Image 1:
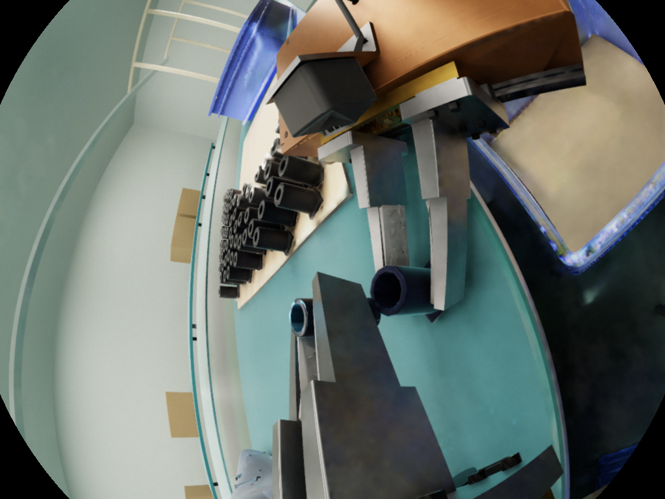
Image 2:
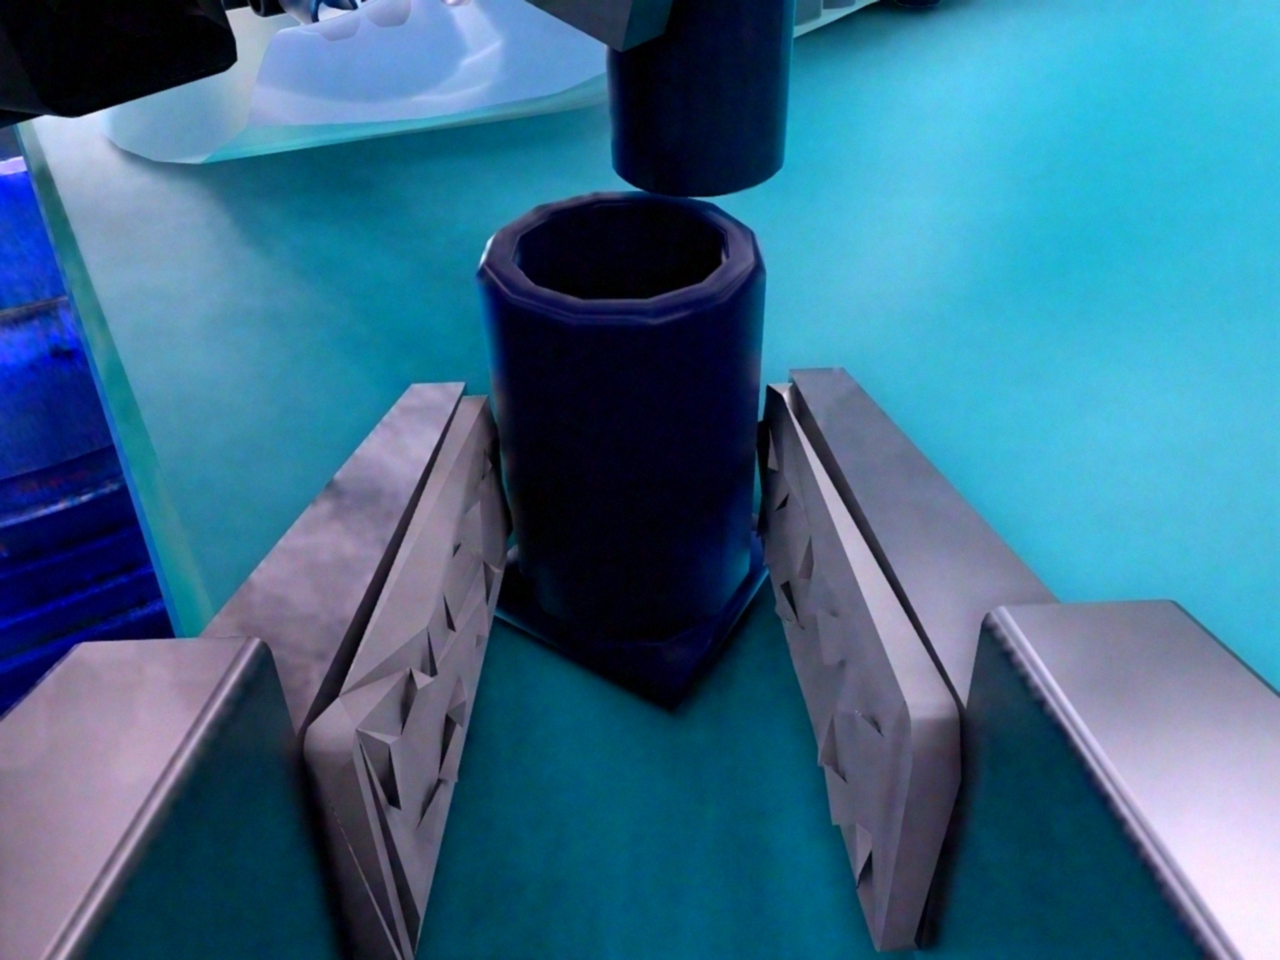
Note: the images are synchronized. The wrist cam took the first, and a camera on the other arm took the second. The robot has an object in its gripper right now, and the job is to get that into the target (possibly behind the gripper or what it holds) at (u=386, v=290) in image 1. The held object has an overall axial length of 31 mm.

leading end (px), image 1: (370, 313)
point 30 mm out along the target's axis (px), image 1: (315, 287)
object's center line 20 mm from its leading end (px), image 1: (326, 316)
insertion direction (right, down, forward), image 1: [0.82, 0.12, 0.55]
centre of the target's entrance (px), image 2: (620, 245)
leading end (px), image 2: (697, 165)
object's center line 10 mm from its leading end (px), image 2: (698, 14)
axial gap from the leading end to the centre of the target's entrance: 1.1 mm
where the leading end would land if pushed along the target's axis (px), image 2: (697, 180)
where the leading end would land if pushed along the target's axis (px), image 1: (372, 313)

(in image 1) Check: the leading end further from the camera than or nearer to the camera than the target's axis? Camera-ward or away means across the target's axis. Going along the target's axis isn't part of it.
further

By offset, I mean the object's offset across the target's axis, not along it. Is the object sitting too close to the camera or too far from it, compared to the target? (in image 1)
Too far

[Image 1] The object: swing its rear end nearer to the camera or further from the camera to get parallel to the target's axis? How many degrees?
1° further

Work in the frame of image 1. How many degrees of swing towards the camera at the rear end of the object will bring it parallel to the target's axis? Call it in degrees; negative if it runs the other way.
-1

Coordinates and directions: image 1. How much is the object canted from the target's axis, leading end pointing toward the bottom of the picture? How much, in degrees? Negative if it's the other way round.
-1

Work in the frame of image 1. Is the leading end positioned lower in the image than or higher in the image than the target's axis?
lower

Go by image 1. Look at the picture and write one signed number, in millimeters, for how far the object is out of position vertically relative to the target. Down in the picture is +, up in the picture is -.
+8.6 mm
